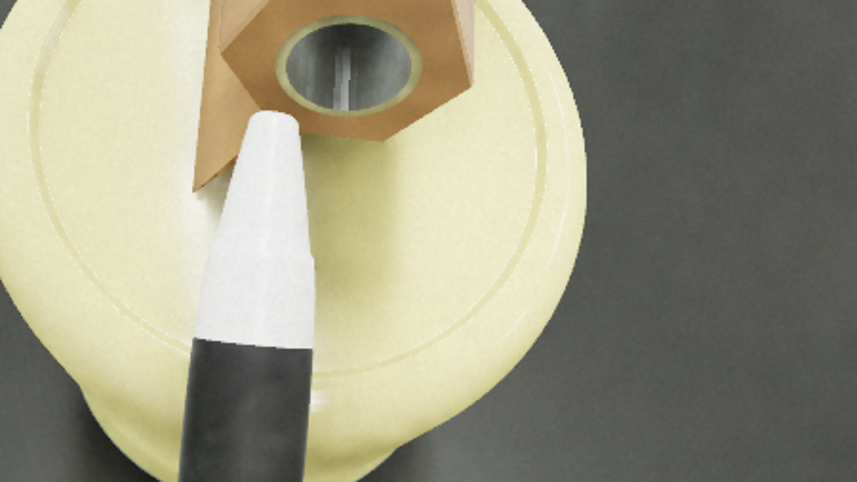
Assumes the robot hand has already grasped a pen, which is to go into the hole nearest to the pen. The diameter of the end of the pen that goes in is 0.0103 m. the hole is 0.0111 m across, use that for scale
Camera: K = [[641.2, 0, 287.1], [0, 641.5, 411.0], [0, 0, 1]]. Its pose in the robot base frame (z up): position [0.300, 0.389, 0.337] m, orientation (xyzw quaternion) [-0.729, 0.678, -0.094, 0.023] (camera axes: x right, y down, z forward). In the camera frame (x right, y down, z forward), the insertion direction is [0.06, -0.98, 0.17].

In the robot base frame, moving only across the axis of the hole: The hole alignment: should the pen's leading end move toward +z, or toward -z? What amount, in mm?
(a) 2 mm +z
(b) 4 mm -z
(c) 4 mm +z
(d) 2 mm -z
d
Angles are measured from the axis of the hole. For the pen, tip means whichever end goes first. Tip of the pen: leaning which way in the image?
Right
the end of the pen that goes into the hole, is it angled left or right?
right
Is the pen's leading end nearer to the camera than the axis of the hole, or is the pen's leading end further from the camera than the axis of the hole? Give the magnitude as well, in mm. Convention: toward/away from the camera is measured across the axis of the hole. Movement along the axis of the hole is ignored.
3 mm nearer
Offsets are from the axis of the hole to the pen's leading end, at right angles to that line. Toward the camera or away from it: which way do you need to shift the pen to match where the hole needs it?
Away
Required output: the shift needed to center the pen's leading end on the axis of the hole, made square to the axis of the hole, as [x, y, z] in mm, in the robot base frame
[0.0, -6.3, -2.1]
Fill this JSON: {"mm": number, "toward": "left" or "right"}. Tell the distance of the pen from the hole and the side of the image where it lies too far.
{"mm": 6, "toward": "left"}
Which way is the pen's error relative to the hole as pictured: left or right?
Left
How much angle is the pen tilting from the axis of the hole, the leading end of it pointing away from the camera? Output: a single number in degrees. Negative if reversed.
-17.6
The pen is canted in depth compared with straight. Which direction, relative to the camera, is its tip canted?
Toward the camera
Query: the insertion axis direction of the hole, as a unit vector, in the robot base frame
[1.00, 0.00, 0.00]
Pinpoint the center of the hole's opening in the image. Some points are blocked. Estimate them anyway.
(347, 71)
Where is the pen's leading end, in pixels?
(274, 118)
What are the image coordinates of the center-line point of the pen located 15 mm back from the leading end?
(257, 300)
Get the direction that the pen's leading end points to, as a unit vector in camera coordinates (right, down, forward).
[0.10, -0.99, -0.14]
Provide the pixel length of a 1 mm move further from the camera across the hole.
7.8
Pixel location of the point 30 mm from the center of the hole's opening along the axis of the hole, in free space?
(330, 401)
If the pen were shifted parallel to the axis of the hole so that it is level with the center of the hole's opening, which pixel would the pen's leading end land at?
(279, 44)
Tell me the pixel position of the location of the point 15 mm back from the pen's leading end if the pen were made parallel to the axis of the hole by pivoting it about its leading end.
(261, 290)
